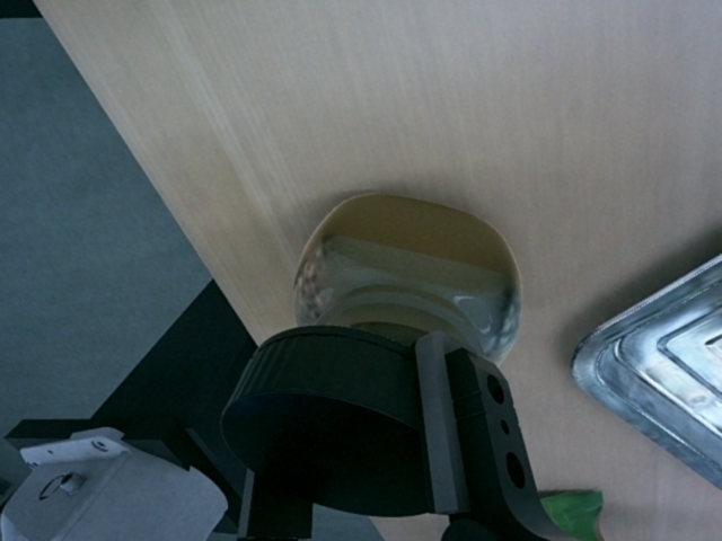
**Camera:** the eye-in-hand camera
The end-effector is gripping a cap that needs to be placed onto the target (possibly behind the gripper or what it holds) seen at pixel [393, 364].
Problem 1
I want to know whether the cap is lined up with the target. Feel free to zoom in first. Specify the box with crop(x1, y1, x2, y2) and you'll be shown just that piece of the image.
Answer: crop(90, 101, 530, 541)
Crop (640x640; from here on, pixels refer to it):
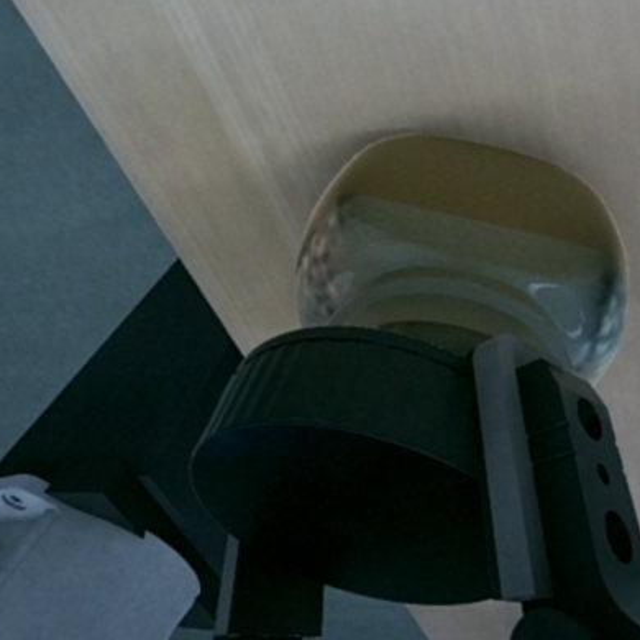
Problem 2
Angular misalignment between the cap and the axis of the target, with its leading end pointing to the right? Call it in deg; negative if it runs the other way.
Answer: 1
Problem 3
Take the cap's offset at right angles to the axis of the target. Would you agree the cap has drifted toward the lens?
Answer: Yes
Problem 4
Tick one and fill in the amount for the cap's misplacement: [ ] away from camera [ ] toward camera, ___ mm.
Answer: Toward camera, 6 mm
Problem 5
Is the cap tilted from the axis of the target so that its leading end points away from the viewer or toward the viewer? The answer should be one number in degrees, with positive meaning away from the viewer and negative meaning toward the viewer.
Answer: -5
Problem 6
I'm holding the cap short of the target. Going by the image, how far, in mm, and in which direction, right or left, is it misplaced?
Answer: 11 mm, left
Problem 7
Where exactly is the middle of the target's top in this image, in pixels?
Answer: (440, 383)
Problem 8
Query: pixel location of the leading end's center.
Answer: (380, 434)
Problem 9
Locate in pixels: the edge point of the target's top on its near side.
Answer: (464, 283)
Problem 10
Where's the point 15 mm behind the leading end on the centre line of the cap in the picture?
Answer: (361, 504)
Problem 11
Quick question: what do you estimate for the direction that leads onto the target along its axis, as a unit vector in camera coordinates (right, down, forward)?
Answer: [0.19, -0.55, 0.81]
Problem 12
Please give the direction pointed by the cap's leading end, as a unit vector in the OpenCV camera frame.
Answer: [0.21, -0.62, 0.76]
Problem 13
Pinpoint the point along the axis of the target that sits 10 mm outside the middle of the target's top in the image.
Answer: (435, 416)
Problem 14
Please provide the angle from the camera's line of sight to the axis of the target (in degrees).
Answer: 48 deg
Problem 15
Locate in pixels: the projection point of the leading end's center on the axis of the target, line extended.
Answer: (428, 463)
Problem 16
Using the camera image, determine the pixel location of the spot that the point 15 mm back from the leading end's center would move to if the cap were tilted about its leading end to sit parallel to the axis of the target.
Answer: (363, 501)
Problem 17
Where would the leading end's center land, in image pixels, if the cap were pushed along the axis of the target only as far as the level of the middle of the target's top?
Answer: (399, 356)
